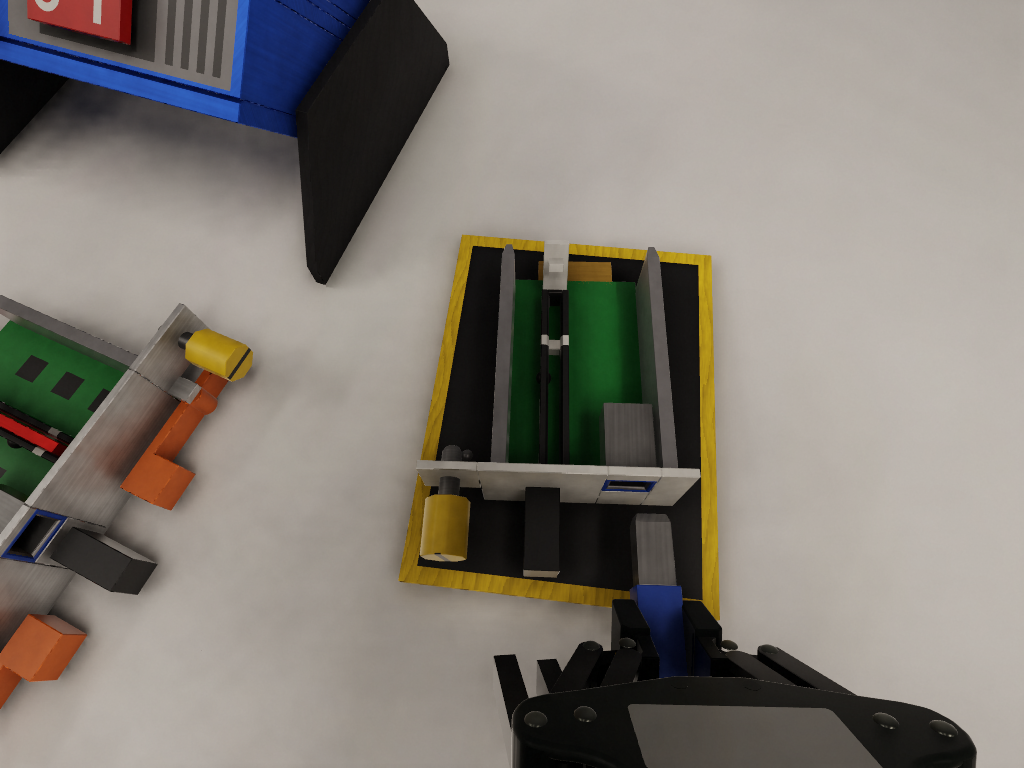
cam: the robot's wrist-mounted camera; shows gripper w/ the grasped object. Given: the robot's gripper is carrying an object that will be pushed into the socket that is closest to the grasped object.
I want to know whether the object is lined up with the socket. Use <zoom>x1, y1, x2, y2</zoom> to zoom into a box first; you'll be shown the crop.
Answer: <zoom>560, 460, 770, 670</zoom>
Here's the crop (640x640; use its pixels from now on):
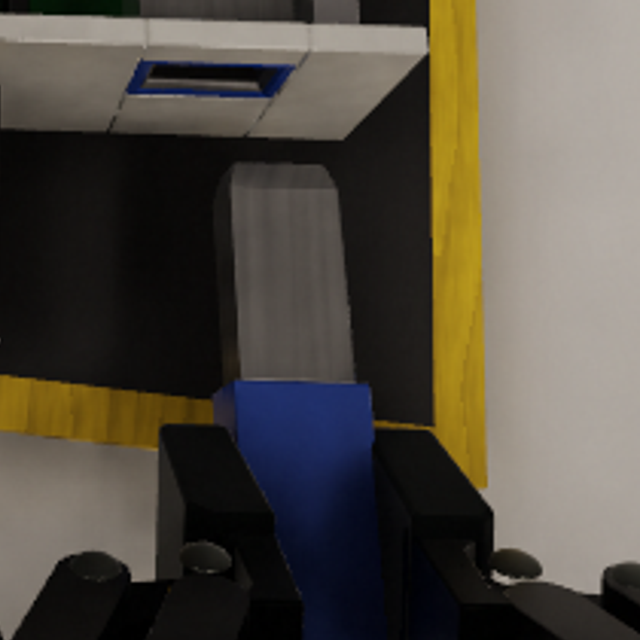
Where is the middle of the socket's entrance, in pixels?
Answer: [208, 80]
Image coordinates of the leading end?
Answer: [272, 170]
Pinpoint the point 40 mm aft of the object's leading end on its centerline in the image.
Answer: [301, 564]
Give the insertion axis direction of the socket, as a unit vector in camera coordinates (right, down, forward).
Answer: [0.04, -0.90, 0.43]
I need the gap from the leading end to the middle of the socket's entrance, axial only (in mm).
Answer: 8.9 mm
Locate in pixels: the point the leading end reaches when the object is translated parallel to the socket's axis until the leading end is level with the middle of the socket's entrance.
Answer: [266, 91]
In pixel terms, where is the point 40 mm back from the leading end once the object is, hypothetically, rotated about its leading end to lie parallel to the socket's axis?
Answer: [297, 564]
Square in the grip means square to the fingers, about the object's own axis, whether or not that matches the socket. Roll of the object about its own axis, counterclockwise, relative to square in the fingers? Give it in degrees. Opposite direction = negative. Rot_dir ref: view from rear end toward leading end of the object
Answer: -1
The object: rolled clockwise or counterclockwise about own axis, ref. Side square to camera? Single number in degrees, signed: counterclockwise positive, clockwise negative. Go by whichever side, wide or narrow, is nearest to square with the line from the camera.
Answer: -13
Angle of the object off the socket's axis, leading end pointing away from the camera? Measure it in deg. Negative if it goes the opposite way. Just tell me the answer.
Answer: 0
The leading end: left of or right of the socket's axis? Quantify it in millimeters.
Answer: right, 6.3 mm
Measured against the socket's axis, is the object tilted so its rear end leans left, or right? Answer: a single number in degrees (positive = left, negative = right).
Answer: -1
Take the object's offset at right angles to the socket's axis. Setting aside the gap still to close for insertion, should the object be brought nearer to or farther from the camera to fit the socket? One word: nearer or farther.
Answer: nearer
